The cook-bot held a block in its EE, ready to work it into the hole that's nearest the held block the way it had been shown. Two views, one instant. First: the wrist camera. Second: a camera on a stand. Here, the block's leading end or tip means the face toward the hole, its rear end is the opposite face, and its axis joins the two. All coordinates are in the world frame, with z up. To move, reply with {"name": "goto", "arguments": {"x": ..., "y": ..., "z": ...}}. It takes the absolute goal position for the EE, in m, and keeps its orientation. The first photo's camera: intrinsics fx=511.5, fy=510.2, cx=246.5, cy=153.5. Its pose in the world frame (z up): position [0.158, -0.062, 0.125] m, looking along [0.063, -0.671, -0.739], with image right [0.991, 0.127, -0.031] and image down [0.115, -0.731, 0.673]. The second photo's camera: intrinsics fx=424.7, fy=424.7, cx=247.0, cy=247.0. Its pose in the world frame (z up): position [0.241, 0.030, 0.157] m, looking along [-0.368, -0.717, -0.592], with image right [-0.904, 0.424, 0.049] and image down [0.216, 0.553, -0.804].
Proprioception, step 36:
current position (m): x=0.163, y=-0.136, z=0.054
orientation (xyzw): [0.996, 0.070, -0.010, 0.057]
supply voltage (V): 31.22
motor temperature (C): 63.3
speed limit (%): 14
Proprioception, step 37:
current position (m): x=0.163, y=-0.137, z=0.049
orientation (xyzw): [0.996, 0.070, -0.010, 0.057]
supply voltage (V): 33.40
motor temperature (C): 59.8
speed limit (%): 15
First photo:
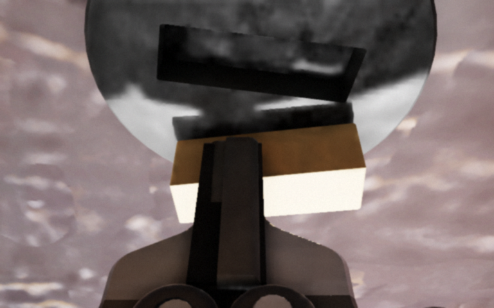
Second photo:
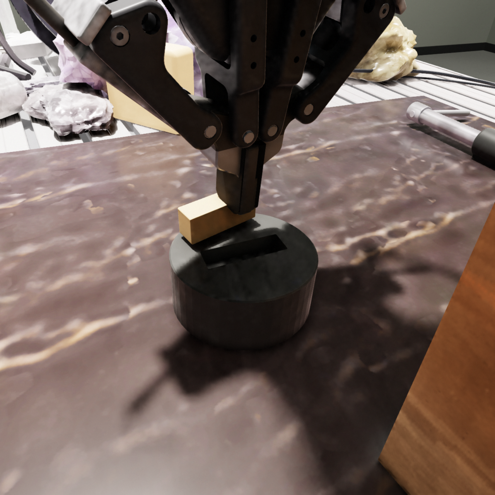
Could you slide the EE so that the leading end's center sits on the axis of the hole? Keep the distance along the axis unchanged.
{"name": "goto", "arguments": {"x": 0.158, "y": -0.115, "z": 0.049}}
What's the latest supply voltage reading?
33.40 V
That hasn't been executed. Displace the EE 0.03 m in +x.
{"name": "goto", "arguments": {"x": 0.193, "y": -0.137, "z": 0.049}}
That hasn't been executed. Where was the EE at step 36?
x=0.163, y=-0.136, z=0.054
